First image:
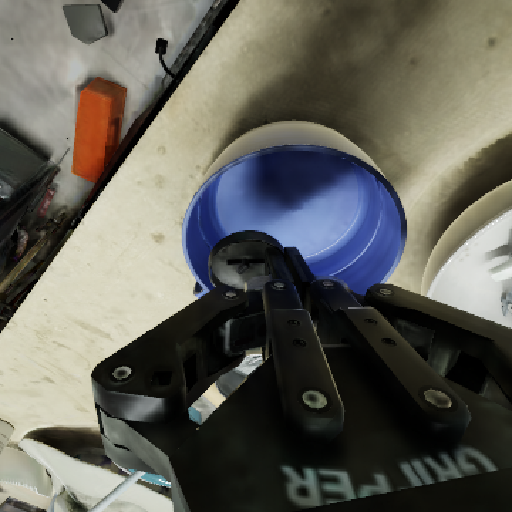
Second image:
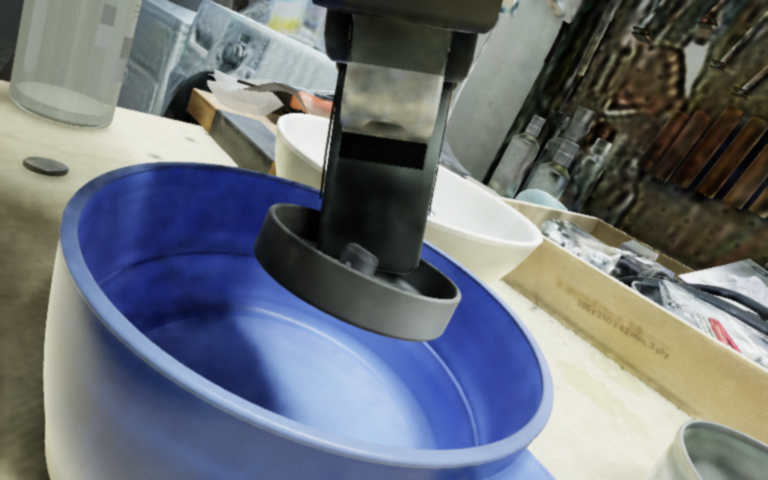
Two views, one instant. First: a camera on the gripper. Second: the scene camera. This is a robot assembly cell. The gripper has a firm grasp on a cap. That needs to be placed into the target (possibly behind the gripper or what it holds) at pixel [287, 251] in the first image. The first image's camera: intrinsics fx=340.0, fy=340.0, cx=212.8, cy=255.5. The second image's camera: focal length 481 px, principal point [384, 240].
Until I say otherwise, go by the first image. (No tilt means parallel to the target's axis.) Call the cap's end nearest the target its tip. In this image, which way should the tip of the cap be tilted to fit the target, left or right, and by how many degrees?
Right, 8 degrees
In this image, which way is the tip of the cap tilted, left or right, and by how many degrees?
Left, 8 degrees
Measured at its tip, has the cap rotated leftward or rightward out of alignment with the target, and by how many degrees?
Leftward, 8°
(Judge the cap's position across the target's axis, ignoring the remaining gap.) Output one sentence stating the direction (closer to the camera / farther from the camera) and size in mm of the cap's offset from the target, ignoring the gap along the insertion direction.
The cap is 2 mm farther from the camera.
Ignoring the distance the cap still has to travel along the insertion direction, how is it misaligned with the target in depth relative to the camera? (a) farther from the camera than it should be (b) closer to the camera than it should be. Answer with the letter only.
a
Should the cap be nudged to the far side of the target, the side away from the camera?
No
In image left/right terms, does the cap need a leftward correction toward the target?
No
